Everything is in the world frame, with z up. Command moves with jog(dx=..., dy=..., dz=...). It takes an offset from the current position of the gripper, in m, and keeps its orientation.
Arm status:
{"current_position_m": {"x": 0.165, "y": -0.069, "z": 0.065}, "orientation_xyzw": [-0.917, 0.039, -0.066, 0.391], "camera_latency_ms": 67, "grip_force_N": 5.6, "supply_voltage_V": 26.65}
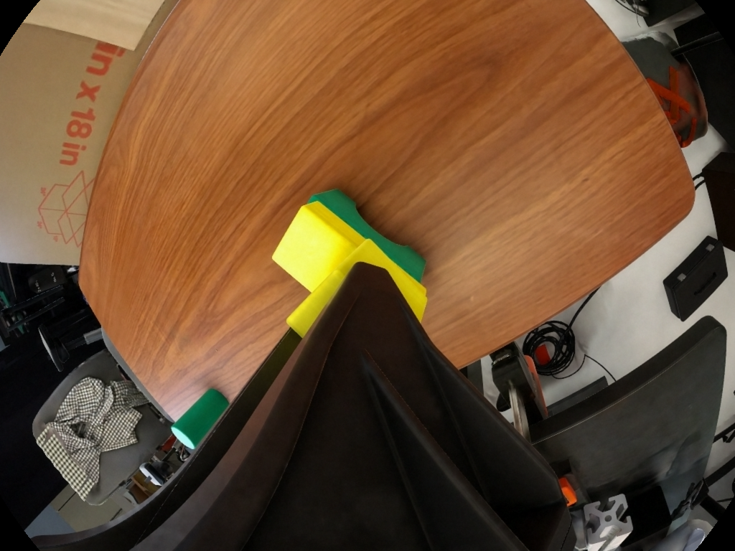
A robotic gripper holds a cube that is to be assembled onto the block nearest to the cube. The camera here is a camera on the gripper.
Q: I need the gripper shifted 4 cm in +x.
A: jog(dx=0.040, dy=0.000, dz=0.000)

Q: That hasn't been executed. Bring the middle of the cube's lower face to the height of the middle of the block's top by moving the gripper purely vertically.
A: jog(dx=0.000, dy=0.000, dz=-0.004)
